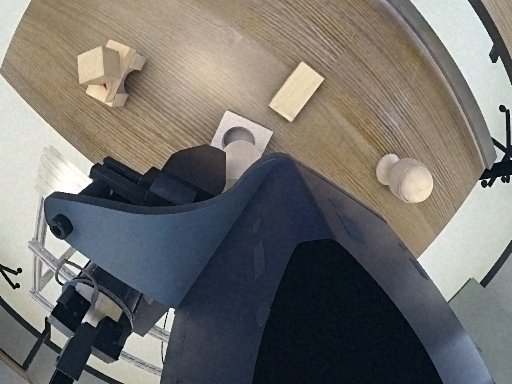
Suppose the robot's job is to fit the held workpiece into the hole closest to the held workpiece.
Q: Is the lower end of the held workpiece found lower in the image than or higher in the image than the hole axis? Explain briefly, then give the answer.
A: Leading end at x=240, y=159, hole at x=238, y=143
Gap along the axis ≈ 40.7 mm
Pushed straight in, it lands at x=241, y=150
Its miss has a component of 7.1 px down in the image
Scale that way ≈ 1.07 px/mm
Offset = 7.1 / 1.07 = 6.6 mm
=> lower
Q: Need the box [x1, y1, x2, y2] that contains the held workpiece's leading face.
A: [220, 140, 260, 178]
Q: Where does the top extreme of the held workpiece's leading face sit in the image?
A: x=240, y=140
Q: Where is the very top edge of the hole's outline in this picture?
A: x=238, y=126
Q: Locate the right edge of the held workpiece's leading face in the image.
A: x=260, y=159
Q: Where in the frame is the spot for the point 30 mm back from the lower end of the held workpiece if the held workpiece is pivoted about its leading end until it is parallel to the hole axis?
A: x=239, y=170
